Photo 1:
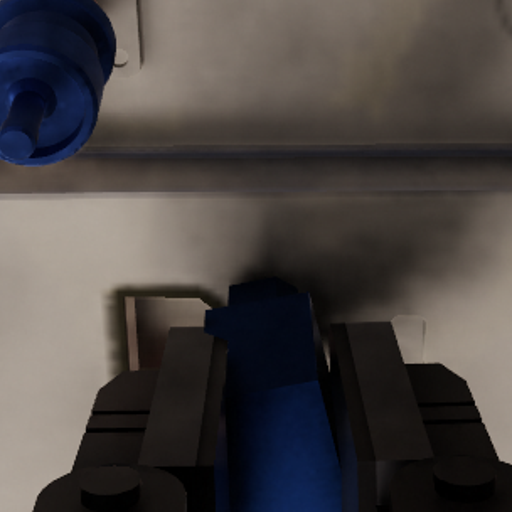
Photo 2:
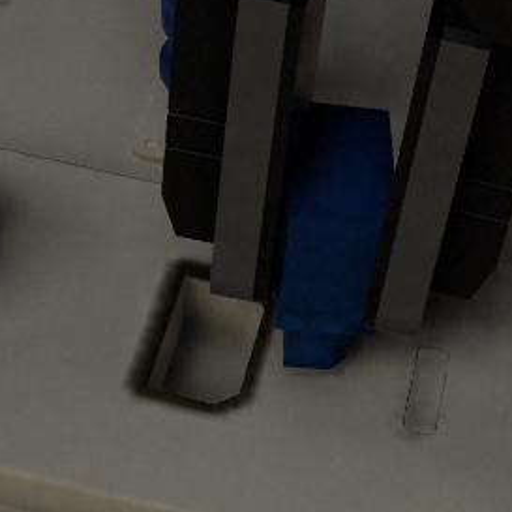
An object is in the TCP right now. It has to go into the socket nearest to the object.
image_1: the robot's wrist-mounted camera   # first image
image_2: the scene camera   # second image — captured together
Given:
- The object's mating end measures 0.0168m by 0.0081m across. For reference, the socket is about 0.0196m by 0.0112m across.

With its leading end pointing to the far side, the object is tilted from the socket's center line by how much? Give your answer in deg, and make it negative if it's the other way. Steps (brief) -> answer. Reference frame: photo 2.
If it were straight, the object would be seen about 40° from end-on
It's seen about 45° from end-on
Its rear end leans 45 - 40 = 5° to the far side, so its leading end points to the near side
Answer: -5
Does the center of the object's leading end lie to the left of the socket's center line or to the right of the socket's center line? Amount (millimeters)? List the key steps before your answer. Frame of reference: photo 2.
Leading end at (313, 320), socket at (208, 335)
Gap along the axis ≈ 1.5 mm
Pushed straight in, it lands at (312, 328)
Its miss has a component of 102.5 px right
Scale that way ≈ 7.89 px/mm
Offset = 102.5 / 7.89 = 13.0 mm
Answer: right, 13.0 mm
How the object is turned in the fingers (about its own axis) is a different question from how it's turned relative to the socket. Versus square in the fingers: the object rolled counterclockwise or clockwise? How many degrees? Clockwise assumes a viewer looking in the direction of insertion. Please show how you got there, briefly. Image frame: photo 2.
Across its leading end, its midline runs from (282, 318) to (344, 323)
Square in the fingers, that would run from (283, 314) to (344, 327)
So it's rolled about 11° counterclockwise
Answer: counterclockwise, 11 deg
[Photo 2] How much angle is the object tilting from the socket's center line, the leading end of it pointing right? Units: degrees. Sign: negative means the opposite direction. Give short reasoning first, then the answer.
Leading end at (313, 320)
20 mm back along its center line: (334, 201)
If it were straight, that would be at (330, 211)
The difference has a component of 4.0 px right
At about 8.59 px/mm, that's 4.0 / 8.59 = 0.5 mm
Its rear end leans asin(0.5 / 20) = 1° that way, so its leading end points left
Answer: -1
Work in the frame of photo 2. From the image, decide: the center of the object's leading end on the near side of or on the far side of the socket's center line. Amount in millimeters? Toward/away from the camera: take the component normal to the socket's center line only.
far side, 3.1 mm
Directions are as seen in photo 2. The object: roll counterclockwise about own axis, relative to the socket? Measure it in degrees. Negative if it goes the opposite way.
12
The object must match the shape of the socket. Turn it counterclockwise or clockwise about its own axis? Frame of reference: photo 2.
clockwise
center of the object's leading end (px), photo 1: (275, 338)
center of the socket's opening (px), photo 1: (174, 364)
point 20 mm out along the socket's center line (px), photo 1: (164, 482)
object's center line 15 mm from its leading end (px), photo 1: (278, 413)
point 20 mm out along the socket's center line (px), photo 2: (214, 227)
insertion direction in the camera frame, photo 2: [-0.15, 0.58, 0.80]
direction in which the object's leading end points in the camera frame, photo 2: [-0.17, 0.65, 0.74]
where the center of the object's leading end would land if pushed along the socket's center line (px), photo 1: (275, 330)
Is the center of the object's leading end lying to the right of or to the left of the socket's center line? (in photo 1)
right
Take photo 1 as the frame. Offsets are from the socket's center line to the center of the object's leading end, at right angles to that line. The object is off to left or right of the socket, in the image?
Right
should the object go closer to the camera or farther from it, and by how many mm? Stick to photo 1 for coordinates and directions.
farther from the camera, 5.5 mm
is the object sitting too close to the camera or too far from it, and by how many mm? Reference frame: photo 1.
too close to the camera, 5.5 mm
